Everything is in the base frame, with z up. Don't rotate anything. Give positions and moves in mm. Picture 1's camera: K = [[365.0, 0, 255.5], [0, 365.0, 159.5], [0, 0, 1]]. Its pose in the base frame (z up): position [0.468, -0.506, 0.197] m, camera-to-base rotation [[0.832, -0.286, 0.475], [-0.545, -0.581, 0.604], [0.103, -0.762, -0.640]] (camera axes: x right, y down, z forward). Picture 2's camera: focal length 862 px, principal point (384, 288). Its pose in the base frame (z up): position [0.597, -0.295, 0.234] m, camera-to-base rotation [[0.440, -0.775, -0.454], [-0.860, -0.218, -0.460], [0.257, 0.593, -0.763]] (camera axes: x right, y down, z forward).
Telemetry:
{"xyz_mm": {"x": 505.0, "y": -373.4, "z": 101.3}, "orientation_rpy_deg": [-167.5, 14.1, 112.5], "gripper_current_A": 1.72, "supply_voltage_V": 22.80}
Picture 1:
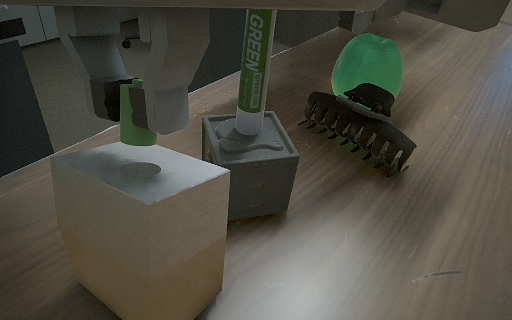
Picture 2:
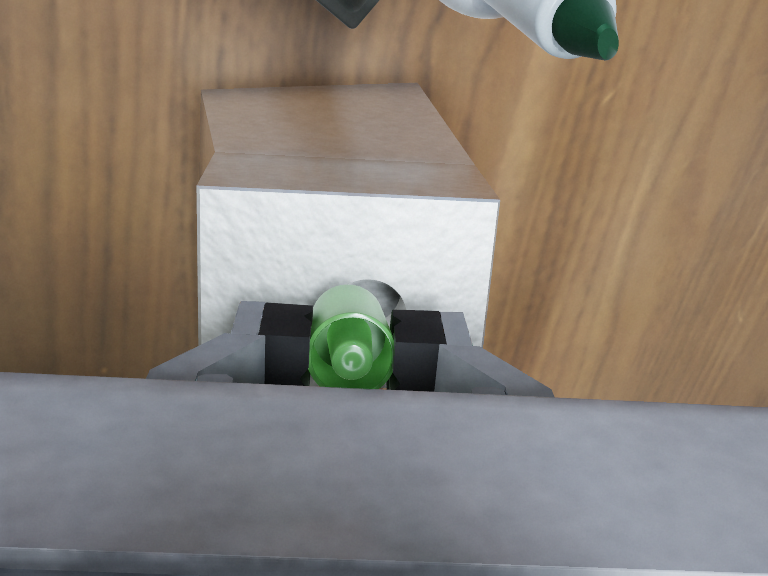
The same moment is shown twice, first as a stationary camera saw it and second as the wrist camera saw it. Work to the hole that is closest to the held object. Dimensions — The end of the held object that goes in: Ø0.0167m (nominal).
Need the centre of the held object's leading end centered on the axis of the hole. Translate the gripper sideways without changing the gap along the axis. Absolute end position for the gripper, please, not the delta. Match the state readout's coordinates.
{"x": 503.4, "y": -379.2, "z": 103.4}
